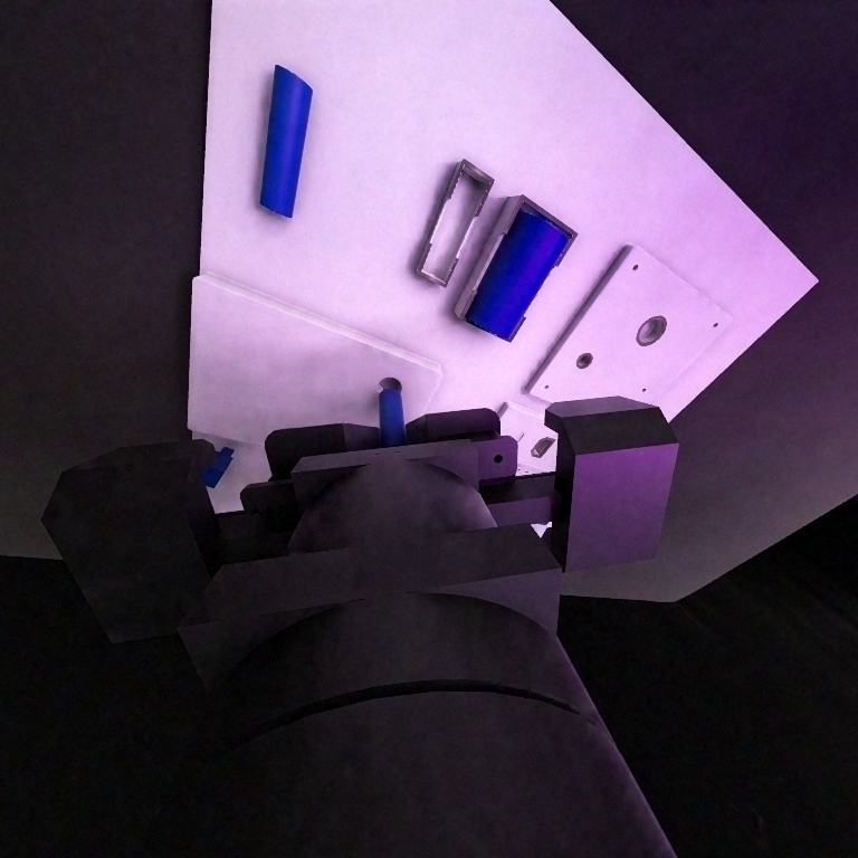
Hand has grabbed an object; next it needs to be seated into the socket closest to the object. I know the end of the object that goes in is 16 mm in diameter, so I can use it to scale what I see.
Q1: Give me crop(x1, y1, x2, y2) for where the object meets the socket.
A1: crop(320, 350, 440, 470)
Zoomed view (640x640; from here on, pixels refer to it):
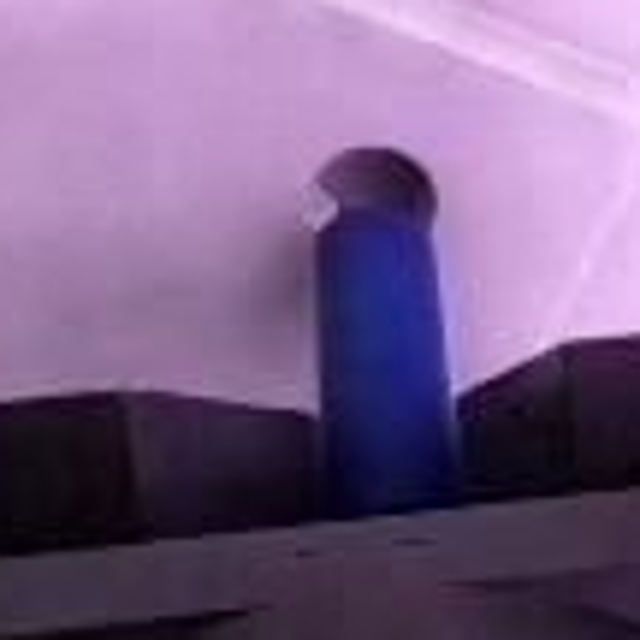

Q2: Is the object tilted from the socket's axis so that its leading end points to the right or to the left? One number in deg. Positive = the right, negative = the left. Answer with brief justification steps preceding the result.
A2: Leading end at (373, 251)
30 mm back along its center line: (386, 422)
If it were straight, that would be at (380, 382)
The difference has a component of 4.8 px to the right
At about 8.75 px/mm, that's 4.8 / 8.75 = 0.5 mm
Its back end leans asin(0.5 / 30) = 1° that way, so its leading end points to the left
=> -1

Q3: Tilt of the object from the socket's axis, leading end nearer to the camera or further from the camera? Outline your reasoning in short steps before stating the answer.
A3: If it were straight, the object would be seen about 30° from end-on
It's seen about 42° from end-on
Its back end leans 42 - 30 = 12° further from the camera, so its leading end points nearer to the camera
=> nearer

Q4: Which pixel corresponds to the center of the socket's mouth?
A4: (372, 205)

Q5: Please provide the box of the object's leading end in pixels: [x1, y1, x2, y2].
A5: [311, 203, 435, 296]

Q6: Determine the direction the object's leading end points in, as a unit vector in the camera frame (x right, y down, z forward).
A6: [-0.14, -0.74, 0.66]

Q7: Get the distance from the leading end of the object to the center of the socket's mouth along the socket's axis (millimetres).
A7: 7.8

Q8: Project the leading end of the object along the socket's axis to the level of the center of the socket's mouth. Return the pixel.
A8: (372, 222)
